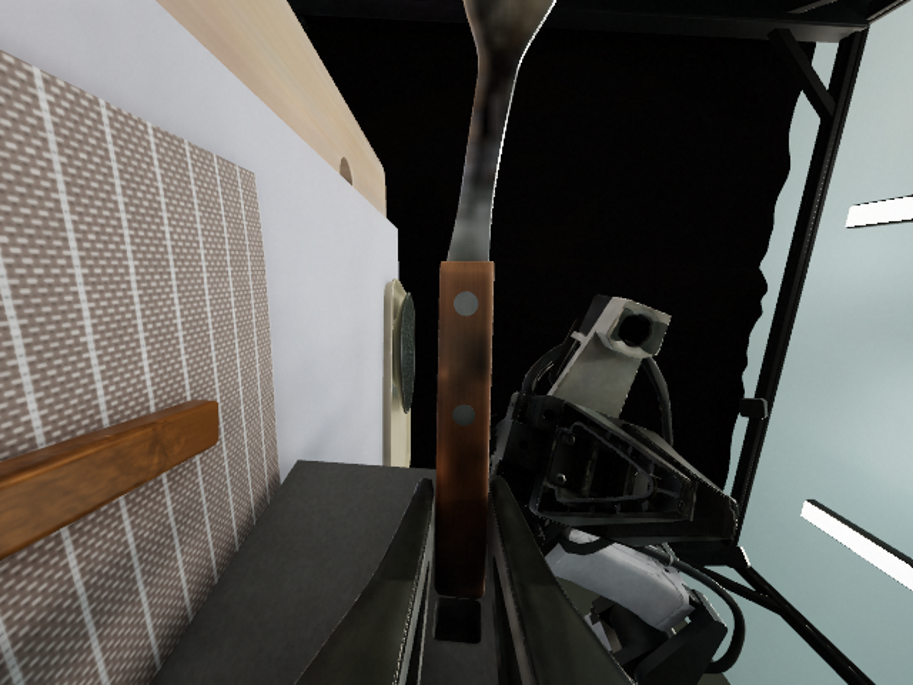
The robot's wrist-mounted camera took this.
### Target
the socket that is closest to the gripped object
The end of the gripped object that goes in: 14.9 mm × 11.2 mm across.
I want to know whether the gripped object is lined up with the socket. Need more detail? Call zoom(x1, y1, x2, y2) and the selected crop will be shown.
zoom(320, 400, 590, 670)
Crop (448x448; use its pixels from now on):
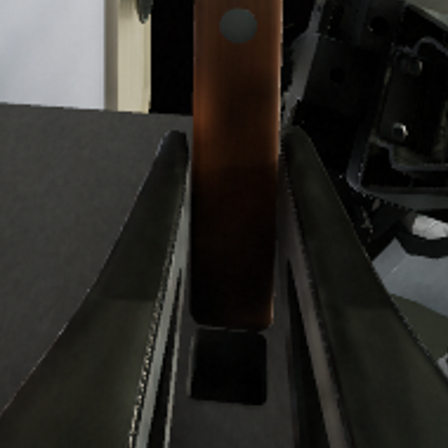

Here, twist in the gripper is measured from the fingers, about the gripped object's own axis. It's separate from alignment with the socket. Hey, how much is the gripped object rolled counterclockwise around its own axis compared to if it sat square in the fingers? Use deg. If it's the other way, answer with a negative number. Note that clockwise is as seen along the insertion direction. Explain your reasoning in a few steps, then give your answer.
Across its leading end, its midline runs from (195,301) to (270,310)
Square in the fingers, that would run from (194,304) to (270,307)
So it's rolled about 5° clockwise
So: -5

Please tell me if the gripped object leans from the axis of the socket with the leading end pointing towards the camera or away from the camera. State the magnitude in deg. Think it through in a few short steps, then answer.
Leading end at (232,306)
50 mm back along its center line: (241,62)
If it were straight, that would be at (244,106)
The difference has a component of 48.6 px away from the camera
At about 4.81 px/mm, that's 48.6 / 4.81 = 10.1 mm
Its tail end leans asin(10.1 / 50) = 12° that way, so its leading end points towards the camera
So: 12 degrees towards

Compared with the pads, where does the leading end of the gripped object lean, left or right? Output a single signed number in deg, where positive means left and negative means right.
0

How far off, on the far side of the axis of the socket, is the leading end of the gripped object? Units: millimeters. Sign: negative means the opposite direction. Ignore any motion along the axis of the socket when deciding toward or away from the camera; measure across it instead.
0.7

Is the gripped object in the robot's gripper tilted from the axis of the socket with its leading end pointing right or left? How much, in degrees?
1 degree right

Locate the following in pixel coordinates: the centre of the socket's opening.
(228,364)

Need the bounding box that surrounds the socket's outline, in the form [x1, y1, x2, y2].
[185, 327, 267, 406]

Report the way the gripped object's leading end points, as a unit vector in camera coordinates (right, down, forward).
[-0.03, 0.97, 0.25]

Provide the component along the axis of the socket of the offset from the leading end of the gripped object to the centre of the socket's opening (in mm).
18.9

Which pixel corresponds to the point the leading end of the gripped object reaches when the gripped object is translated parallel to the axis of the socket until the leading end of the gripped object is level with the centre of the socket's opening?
(229,360)
